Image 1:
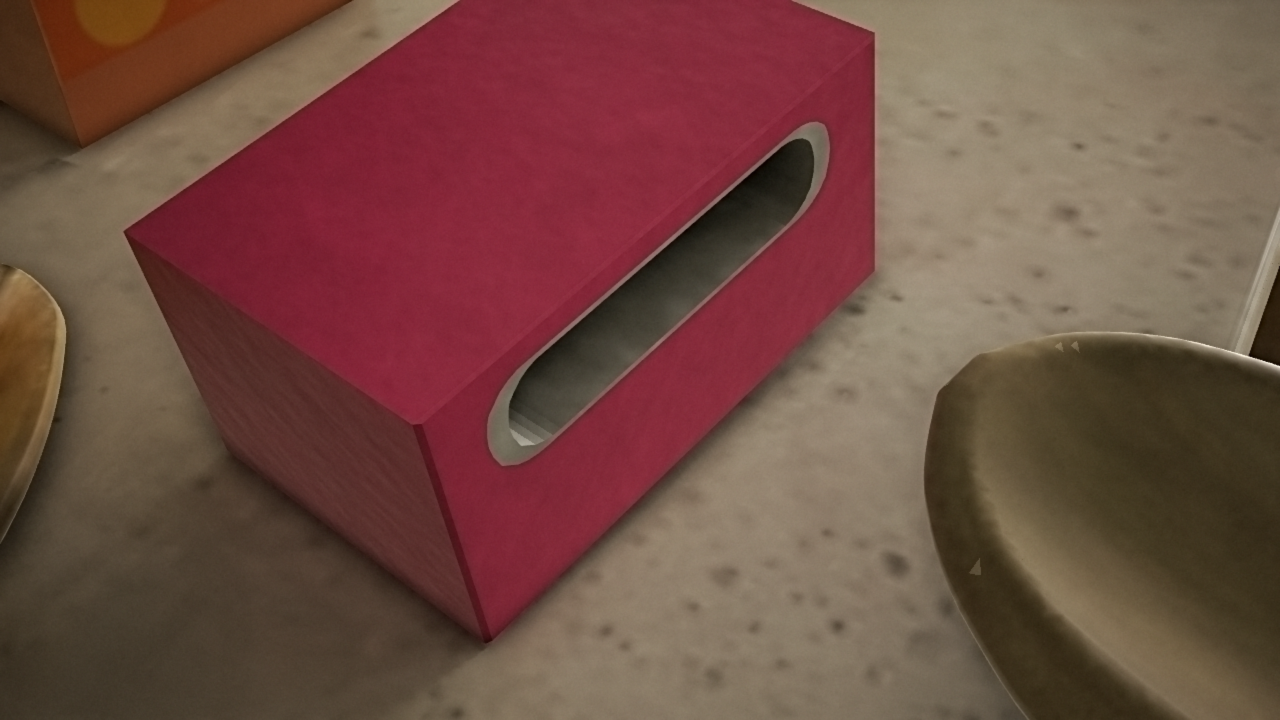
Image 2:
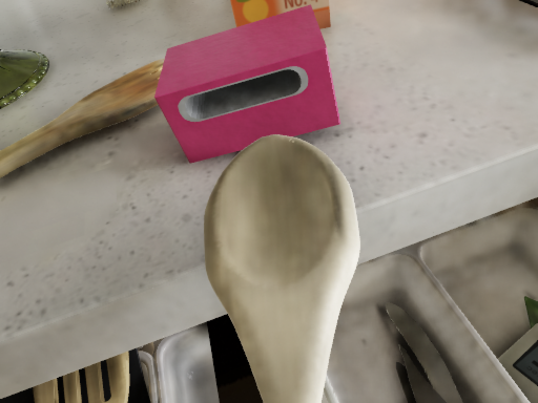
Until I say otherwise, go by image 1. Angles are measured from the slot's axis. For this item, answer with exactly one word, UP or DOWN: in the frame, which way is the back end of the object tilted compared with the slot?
DOWN

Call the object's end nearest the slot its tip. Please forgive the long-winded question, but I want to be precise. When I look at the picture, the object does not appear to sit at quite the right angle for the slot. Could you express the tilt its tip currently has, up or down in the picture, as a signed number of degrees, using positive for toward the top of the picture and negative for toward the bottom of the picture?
+9°

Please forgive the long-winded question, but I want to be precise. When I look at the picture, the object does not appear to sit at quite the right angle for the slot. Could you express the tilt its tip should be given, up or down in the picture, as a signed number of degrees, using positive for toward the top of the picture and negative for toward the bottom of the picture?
-9°

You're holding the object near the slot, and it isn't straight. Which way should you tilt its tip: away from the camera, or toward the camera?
away

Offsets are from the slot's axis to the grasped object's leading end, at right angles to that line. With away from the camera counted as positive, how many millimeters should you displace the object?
-9.2 mm

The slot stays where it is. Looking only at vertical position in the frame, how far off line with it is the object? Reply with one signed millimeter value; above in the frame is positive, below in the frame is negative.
+5.3 mm

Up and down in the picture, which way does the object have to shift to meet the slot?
Down
